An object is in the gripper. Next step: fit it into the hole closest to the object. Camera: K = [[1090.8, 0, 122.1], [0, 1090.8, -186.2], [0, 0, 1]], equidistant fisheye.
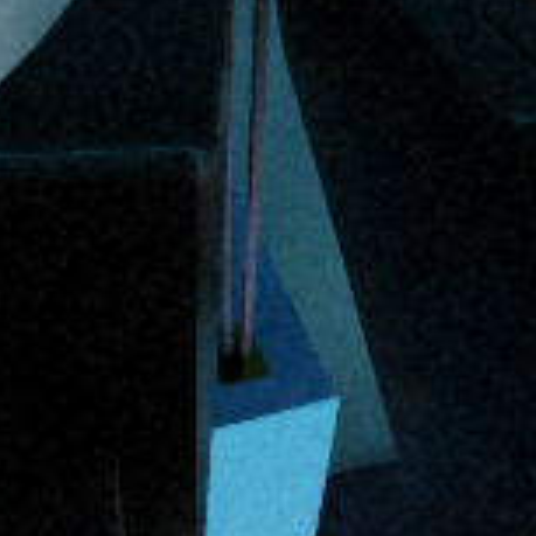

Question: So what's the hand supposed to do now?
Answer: Swing the object's tail end 5° away from the viewer, pivoting on its leading end. Twist it 19° anticlockwise, as seen from its tail end. Then guide it straight in.
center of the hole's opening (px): (233, 353)
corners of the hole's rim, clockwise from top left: (200, 335), (246, 324), (266, 372), (219, 384)
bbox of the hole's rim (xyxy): [200, 324, 266, 384]
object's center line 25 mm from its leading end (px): (241, 235)
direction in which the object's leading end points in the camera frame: [0.04, 0.87, 0.49]
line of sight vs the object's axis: 33°
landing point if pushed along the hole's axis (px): (235, 350)
